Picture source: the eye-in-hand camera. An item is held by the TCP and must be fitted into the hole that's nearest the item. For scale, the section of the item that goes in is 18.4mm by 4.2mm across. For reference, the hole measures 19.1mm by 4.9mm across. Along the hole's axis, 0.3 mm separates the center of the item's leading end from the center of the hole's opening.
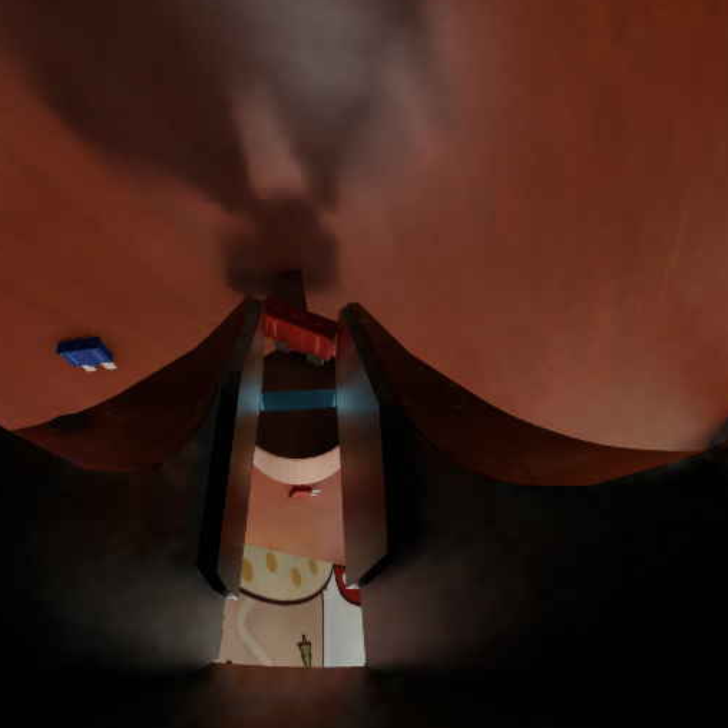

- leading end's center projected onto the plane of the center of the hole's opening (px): (298, 357)
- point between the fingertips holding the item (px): (300, 296)
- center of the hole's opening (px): (297, 400)
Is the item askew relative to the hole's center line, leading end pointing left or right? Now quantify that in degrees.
1 degree left
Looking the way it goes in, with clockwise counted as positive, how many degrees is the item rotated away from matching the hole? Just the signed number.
+28
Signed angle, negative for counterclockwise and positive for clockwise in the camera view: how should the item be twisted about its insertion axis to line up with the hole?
-28°
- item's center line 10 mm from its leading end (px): (298, 337)
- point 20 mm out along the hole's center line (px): (296, 362)
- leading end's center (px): (298, 356)
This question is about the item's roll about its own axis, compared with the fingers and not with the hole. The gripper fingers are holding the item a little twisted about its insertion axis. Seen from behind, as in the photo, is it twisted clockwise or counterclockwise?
Clockwise
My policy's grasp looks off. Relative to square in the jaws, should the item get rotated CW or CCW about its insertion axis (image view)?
CCW
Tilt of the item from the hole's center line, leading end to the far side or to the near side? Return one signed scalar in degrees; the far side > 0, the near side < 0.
1
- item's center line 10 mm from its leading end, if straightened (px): (297, 337)
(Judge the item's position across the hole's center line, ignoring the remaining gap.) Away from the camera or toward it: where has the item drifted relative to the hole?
Away from it
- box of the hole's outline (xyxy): [260, 389, 335, 410]
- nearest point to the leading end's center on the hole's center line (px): (297, 399)
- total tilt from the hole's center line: 1 degree
